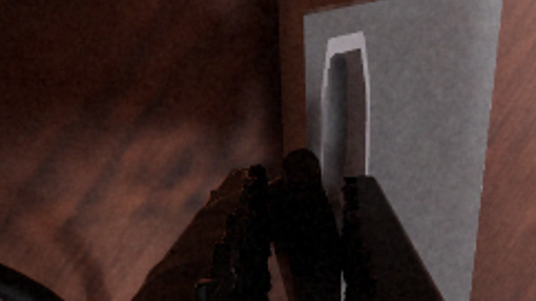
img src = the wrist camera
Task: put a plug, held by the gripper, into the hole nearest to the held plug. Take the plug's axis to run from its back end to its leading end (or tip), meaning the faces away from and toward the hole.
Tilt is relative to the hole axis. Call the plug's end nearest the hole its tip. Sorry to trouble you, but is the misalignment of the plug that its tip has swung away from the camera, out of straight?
No
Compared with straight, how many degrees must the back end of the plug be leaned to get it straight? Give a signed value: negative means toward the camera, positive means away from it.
-12°
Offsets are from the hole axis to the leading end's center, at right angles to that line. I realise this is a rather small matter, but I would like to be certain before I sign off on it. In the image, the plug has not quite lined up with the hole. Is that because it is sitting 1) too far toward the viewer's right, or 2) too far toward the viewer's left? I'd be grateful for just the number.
2
